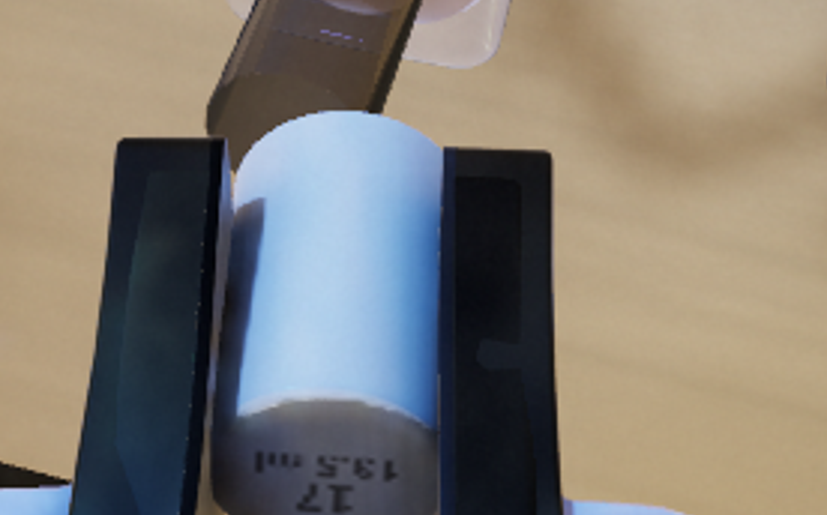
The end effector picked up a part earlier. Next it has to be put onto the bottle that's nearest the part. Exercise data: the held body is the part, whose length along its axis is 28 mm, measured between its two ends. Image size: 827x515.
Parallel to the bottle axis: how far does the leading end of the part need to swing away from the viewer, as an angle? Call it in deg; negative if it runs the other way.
-4
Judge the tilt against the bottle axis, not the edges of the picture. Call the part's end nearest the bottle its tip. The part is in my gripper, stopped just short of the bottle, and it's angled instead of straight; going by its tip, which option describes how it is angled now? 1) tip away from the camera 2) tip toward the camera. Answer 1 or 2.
1
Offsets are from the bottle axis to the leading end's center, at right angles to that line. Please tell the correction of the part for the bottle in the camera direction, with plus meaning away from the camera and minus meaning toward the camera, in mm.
+4.3 mm
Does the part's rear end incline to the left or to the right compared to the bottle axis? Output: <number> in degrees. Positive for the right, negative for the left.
10
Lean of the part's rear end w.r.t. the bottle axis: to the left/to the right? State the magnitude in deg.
10 degrees right
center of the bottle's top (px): (285, 137)
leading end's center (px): (348, 197)
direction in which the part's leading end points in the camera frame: [0.02, -0.65, 0.76]
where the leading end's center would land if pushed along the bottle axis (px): (373, 128)
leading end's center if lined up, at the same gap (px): (257, 204)
